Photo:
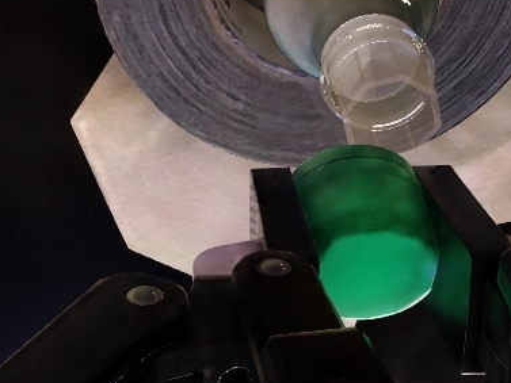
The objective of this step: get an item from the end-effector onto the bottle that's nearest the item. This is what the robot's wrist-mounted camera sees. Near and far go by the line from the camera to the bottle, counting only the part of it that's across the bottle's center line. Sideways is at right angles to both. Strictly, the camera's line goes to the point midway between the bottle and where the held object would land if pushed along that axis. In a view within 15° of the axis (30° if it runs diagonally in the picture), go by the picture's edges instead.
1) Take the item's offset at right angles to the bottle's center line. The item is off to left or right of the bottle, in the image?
Left
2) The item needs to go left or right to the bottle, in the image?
Right
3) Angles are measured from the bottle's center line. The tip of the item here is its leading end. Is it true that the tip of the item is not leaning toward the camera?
No
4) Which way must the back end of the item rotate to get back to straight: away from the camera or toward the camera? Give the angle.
Toward the camera, 11°
